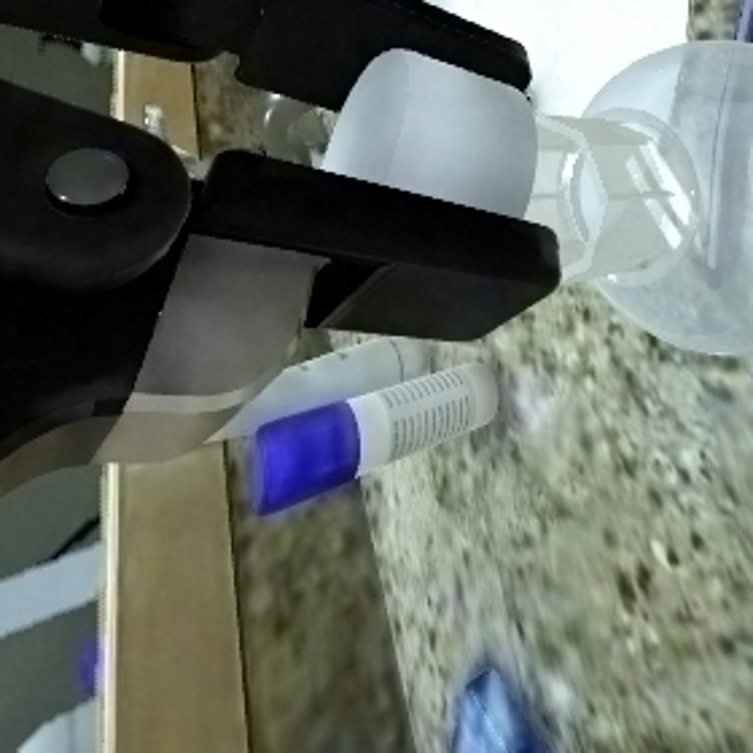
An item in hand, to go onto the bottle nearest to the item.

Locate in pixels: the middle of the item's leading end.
[479, 181]
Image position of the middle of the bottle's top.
[540, 199]
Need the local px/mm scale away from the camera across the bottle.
5.0
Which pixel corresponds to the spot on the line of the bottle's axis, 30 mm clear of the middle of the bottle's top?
[327, 208]
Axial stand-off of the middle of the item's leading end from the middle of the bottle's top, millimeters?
4.3 mm
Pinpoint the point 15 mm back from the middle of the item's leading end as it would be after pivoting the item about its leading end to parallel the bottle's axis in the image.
[384, 182]
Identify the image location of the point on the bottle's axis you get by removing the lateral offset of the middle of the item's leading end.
[517, 200]
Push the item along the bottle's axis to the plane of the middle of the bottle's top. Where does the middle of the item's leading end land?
[502, 181]
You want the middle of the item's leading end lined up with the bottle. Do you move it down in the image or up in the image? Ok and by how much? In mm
down, 2.7 mm
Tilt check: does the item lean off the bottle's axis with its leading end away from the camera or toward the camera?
toward
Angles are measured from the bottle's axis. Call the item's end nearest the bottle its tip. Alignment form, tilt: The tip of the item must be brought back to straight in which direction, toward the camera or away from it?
The tip must be brought back 9° away from the camera.
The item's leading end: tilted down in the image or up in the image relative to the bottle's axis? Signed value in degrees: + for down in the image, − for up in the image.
+14
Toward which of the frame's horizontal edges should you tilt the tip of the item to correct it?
Toward the top edge
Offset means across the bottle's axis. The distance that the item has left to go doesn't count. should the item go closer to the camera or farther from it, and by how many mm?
closer to the camera, 8.1 mm
